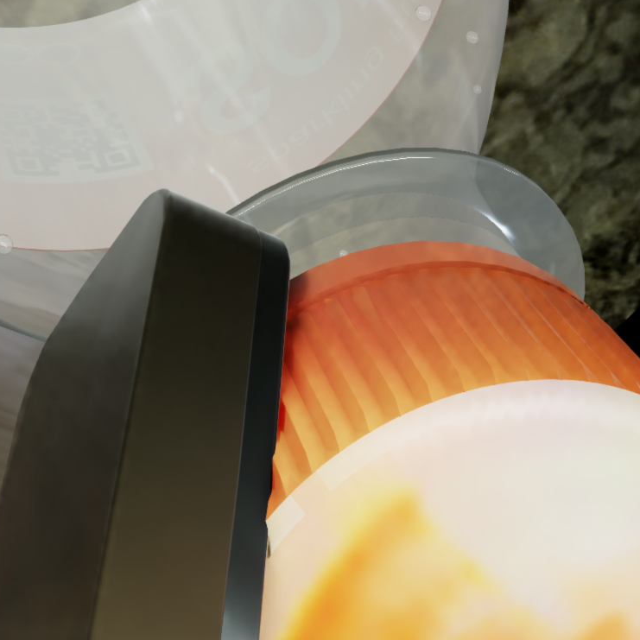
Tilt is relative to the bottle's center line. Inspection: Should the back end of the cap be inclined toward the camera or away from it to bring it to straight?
The back end should be inclined 19° away from the camera.
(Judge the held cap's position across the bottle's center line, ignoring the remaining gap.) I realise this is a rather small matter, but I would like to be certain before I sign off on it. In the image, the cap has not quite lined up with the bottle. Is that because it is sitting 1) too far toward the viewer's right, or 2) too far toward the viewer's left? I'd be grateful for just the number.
2
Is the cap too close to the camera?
Yes.
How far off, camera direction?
1 mm too close to the camera.
